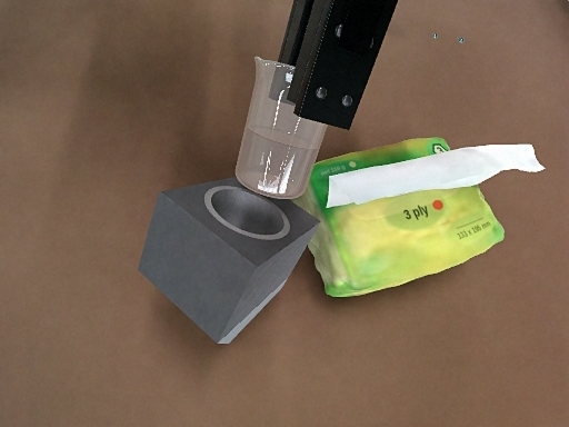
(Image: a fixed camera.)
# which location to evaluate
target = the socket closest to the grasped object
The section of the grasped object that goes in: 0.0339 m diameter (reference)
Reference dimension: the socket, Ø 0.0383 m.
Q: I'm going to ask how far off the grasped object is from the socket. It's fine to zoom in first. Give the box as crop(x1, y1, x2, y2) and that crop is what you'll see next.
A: crop(120, 60, 370, 310)
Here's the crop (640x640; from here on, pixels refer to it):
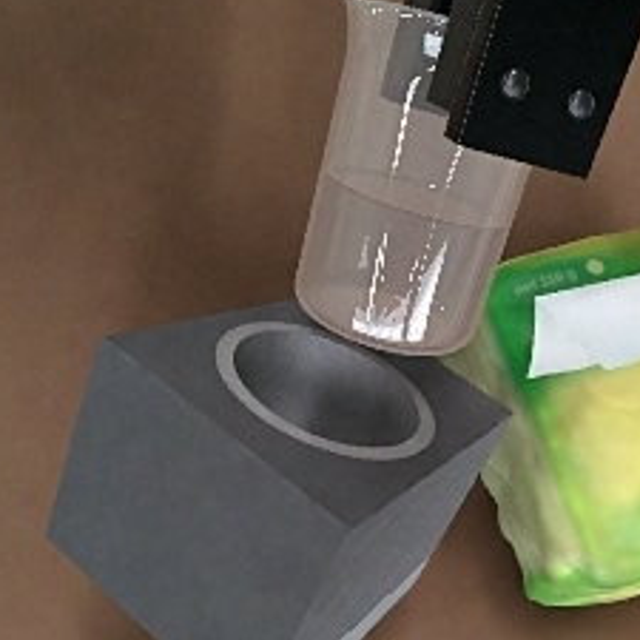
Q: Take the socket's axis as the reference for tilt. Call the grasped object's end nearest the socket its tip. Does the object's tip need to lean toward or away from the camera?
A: It needs to lean away from the camera.
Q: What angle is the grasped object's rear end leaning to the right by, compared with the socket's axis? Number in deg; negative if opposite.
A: -8
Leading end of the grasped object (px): (381, 321)
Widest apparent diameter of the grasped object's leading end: 175 px
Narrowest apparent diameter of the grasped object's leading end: 59 px
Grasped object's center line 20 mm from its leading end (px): (411, 216)
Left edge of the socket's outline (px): (237, 343)
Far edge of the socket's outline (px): (348, 347)
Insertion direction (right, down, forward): [-0.41, 0.80, 0.43]
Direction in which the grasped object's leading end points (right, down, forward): [-0.28, 0.87, 0.41]
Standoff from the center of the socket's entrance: 17 mm
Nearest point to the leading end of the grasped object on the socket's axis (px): (362, 312)
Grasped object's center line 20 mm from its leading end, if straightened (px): (426, 223)
